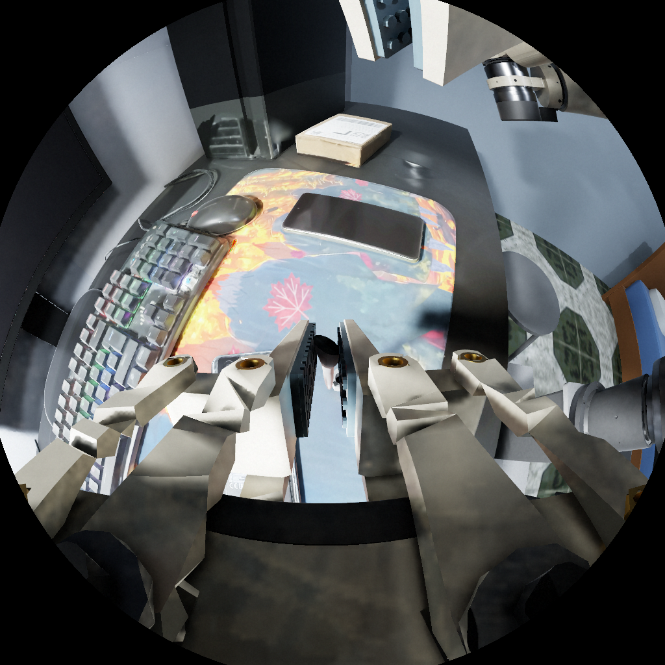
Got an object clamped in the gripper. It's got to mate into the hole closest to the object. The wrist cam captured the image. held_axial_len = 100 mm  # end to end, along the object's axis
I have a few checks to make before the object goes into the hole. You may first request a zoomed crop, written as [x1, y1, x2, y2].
[280, 360, 380, 460]
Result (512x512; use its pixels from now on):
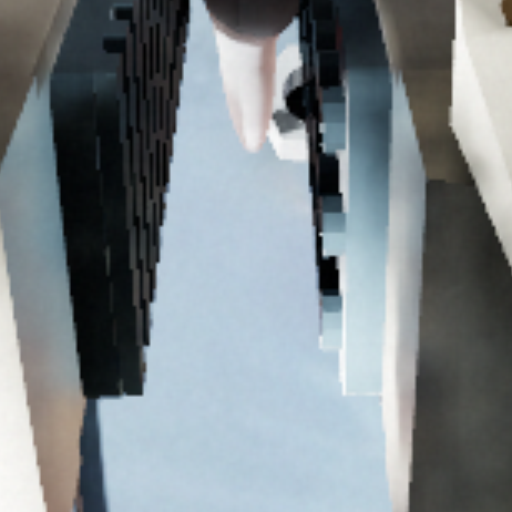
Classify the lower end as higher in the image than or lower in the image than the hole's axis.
lower
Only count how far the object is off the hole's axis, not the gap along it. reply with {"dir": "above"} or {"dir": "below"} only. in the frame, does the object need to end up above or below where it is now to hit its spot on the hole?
{"dir": "above"}
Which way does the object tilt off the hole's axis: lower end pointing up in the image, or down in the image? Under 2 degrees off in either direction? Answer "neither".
neither
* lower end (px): [253, 139]
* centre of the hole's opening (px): [312, 92]
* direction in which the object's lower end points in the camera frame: [0.00, 0.37, 0.93]
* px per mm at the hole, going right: 6.6
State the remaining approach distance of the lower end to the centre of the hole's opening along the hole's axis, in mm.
Unclear from nearly end-on: probably 0 to 5 mm. A side view would settle it.
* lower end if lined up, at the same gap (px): [312, 92]
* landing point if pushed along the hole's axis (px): [253, 140]
